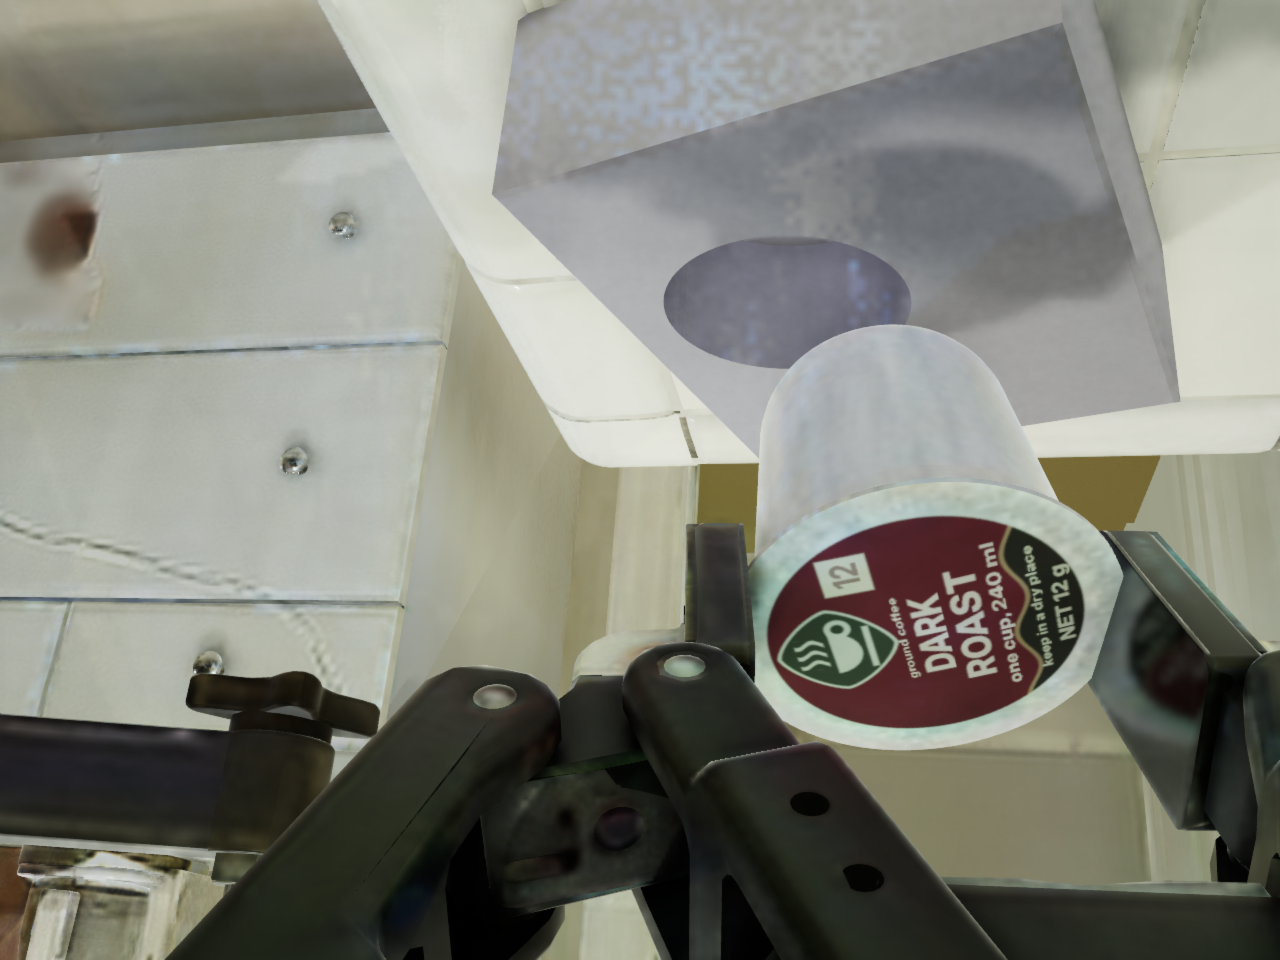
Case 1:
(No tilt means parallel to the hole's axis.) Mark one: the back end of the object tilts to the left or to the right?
right
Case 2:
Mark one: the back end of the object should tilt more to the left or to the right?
left
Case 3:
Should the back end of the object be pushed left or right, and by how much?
Left, 6°
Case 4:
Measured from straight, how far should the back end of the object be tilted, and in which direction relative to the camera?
25°, away from the camera
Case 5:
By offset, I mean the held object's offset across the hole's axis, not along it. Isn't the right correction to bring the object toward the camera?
No
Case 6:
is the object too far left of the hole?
no
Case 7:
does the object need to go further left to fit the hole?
yes
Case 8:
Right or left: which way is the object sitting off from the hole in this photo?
right
